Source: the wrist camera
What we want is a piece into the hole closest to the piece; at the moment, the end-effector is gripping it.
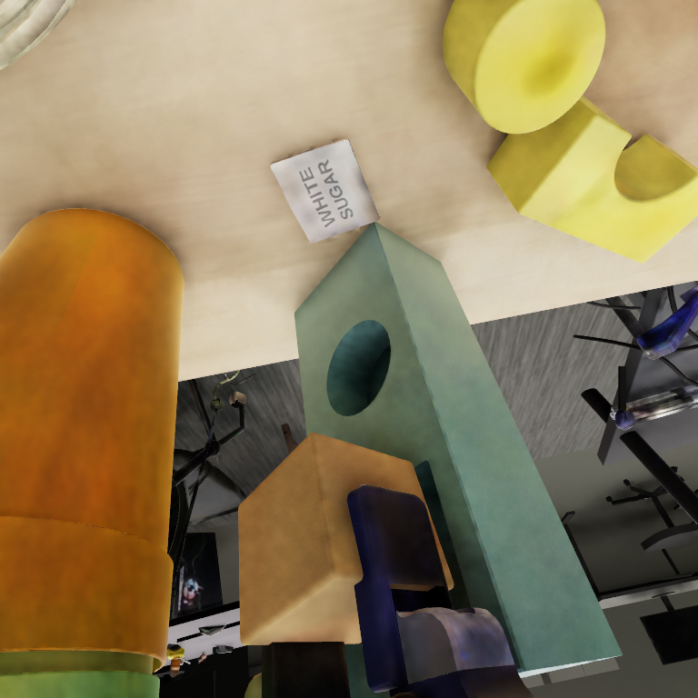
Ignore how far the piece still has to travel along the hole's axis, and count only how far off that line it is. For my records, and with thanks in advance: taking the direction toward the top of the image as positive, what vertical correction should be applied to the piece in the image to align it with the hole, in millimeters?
-0.7 mm
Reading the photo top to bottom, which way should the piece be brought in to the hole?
Toward the bottom
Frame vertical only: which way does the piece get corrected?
Toward the bottom
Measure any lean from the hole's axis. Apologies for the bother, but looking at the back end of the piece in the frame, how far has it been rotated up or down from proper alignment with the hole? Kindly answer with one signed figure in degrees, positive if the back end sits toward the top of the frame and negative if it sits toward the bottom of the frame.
+3°
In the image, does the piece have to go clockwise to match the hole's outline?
Yes.
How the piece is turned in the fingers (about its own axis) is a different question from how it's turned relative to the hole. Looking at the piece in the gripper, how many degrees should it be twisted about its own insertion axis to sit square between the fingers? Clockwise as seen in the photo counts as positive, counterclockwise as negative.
6°
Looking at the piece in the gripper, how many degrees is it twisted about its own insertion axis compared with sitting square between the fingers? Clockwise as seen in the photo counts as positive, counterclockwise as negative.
-6°
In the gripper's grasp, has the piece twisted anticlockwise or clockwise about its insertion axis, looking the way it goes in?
Anticlockwise
